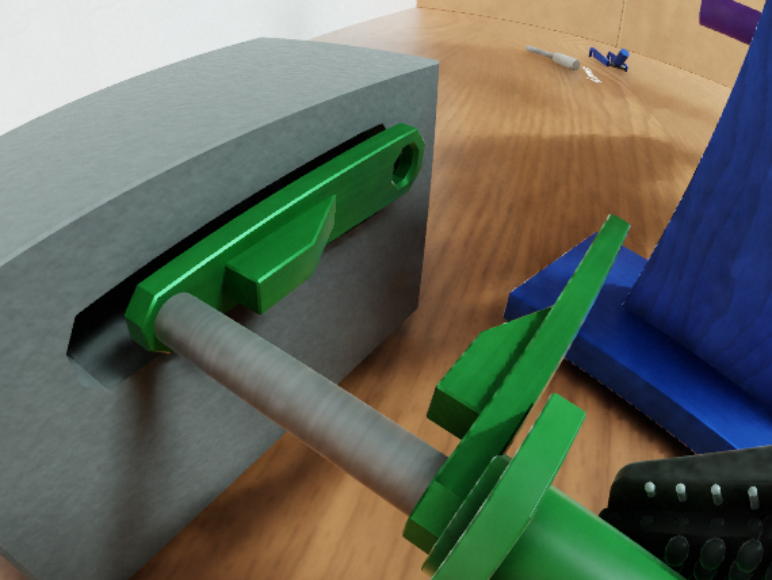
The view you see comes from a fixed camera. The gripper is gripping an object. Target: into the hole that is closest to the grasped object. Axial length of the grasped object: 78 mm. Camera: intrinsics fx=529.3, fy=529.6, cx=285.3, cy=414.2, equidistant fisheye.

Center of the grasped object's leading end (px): (297, 211)
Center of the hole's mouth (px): (267, 236)
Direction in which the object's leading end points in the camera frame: [-0.76, -0.52, 0.39]
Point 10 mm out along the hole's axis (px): (318, 257)
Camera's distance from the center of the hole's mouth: 8.3 cm
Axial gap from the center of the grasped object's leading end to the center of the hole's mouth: 1.3 mm
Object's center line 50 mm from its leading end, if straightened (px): (609, 352)
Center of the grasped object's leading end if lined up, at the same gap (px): (273, 238)
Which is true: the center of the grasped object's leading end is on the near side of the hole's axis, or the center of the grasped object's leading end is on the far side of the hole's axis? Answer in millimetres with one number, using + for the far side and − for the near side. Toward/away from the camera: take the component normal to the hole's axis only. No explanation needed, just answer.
3.1
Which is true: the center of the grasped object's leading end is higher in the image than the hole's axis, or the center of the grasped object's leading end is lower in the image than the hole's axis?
Higher
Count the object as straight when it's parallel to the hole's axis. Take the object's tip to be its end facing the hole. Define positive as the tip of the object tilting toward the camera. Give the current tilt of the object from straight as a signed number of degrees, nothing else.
3.5
